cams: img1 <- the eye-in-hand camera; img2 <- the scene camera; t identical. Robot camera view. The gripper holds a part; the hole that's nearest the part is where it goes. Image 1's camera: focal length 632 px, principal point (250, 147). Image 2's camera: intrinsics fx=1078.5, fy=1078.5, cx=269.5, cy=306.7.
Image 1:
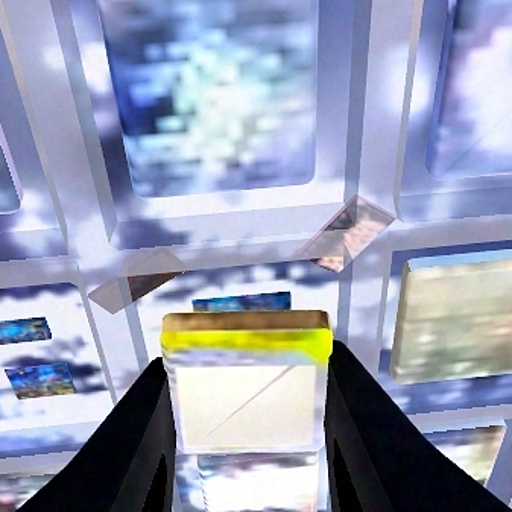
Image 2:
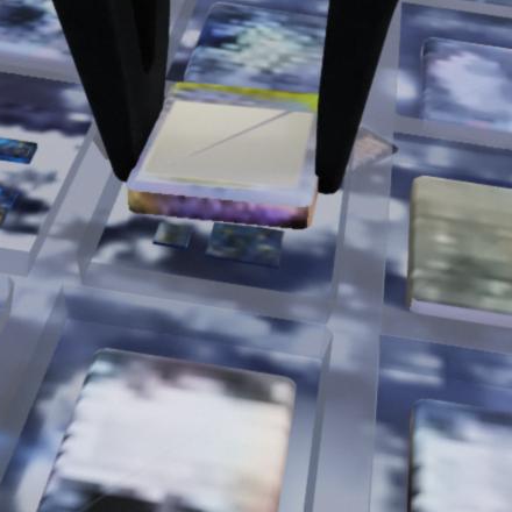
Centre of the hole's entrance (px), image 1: (243, 359)
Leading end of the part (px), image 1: (248, 372)
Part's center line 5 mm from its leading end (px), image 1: (248, 398)
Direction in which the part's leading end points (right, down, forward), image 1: [0.00, -0.56, 0.83]
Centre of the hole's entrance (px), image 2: (230, 185)
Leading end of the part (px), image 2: (235, 166)
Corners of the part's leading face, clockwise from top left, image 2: (173, 108), (332, 122), (310, 235), (124, 216)
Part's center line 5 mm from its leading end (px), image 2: (236, 137)
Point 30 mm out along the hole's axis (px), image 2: (247, 0)
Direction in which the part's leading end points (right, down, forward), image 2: [-0.02, 0.78, 0.62]
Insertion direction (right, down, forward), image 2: [-0.10, 0.76, 0.65]
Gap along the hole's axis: 3 mm
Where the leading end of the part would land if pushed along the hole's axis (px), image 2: (234, 184)
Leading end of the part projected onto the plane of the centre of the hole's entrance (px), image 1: (246, 356)
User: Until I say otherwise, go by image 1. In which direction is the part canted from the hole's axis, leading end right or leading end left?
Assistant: Right
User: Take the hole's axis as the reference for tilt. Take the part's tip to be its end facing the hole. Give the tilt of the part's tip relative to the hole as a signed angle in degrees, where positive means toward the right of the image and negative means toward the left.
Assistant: +5°
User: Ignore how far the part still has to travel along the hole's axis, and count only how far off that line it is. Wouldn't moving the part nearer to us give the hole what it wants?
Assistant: No
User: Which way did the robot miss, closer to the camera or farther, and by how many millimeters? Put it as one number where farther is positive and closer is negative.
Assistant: -1 mm
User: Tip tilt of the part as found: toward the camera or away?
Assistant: As found, the tip is tilted 2° away from the camera.
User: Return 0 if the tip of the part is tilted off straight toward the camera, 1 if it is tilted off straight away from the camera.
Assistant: 1
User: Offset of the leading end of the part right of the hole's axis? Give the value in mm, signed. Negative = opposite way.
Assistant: 1
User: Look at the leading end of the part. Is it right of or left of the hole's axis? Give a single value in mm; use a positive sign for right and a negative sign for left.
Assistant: 1
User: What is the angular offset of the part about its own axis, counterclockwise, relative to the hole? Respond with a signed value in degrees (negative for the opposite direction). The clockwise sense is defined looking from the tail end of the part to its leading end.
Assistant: -1
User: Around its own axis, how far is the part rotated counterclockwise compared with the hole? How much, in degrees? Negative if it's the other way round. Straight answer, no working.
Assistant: -1
